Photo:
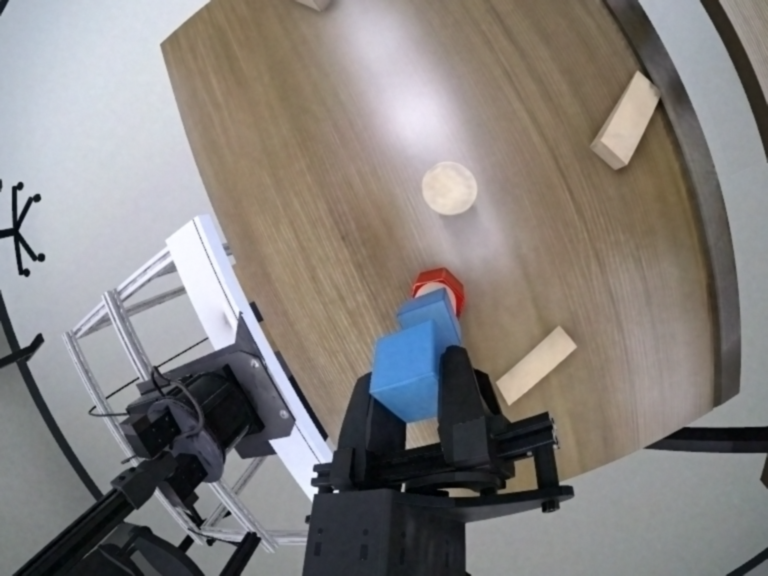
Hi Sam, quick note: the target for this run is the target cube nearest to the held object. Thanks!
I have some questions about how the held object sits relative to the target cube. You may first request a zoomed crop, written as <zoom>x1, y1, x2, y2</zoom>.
<zoom>300, 230, 510, 440</zoom>
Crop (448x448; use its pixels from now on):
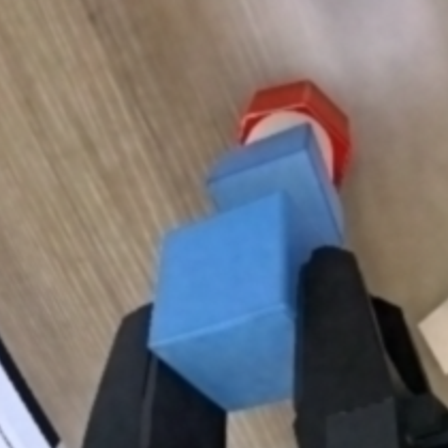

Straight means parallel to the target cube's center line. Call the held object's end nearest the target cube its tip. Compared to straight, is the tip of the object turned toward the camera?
Yes

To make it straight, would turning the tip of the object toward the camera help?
No

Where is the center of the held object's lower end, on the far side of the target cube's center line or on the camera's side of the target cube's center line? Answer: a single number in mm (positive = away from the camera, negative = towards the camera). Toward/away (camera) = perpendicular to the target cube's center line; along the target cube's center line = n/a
-4

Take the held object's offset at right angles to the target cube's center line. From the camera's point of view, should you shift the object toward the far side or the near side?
The far side

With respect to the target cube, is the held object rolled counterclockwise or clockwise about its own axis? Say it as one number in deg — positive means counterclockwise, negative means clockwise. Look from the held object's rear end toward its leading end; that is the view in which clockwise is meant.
+6.8

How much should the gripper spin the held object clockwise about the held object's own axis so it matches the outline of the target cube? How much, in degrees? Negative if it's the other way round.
+6.8

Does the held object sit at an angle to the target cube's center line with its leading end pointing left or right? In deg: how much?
Left, 9.0°

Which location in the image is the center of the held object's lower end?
[256, 252]

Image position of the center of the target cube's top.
[275, 215]

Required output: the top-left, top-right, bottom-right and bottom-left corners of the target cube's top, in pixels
[203, 182], [307, 145], [345, 247], [244, 279]

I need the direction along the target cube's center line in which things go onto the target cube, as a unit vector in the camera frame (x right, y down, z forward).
[0.19, -0.24, 0.95]

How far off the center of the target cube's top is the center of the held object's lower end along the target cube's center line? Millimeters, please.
33 mm

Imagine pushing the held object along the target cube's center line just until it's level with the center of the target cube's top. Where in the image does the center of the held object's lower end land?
[269, 199]

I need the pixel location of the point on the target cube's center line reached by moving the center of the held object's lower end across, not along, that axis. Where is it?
[264, 270]
